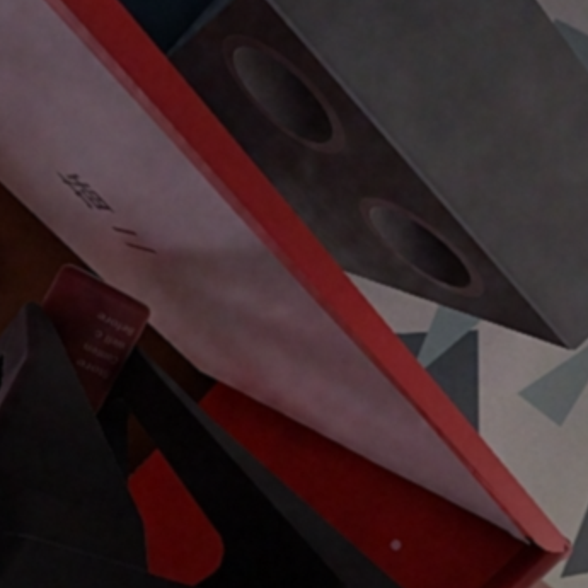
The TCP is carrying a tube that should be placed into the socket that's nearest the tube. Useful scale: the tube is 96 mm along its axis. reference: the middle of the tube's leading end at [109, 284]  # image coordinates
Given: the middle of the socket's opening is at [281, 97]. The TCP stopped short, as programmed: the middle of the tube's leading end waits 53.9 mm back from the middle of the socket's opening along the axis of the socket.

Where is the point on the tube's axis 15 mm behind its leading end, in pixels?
[77, 343]
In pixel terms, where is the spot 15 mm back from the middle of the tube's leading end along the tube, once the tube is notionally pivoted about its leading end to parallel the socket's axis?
[64, 333]
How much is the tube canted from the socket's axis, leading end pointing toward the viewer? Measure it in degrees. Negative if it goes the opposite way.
-4
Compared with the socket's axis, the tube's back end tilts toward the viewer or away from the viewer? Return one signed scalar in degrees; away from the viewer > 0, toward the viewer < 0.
-4
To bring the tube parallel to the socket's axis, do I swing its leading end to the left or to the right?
right
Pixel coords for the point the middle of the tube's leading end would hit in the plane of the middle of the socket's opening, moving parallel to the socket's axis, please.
[280, 97]
